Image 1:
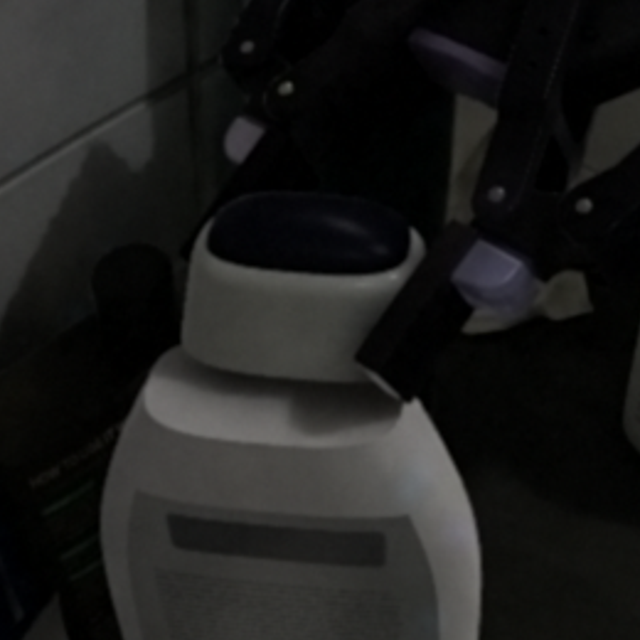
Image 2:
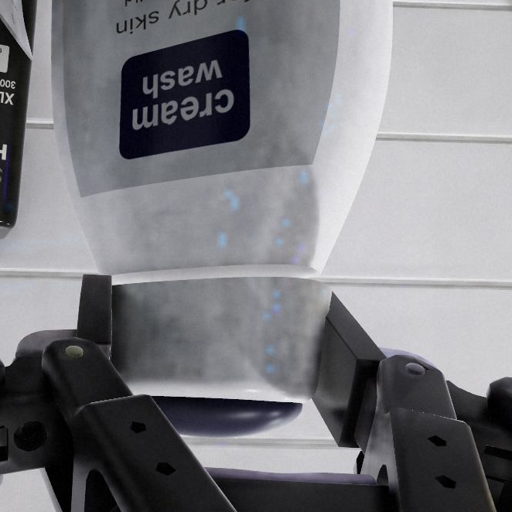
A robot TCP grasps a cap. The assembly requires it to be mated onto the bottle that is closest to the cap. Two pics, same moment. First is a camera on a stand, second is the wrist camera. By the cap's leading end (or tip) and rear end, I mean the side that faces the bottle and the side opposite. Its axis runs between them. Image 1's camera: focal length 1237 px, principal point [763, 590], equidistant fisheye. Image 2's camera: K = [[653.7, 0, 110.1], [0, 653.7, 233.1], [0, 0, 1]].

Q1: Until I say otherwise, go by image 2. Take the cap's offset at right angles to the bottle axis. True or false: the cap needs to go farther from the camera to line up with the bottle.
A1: True

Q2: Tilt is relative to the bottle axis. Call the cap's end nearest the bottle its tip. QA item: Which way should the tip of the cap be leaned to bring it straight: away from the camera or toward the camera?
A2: The tip should be leaned 3° toward the camera.

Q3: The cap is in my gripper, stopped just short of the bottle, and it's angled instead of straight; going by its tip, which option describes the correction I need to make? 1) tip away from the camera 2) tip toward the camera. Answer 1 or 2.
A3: 2
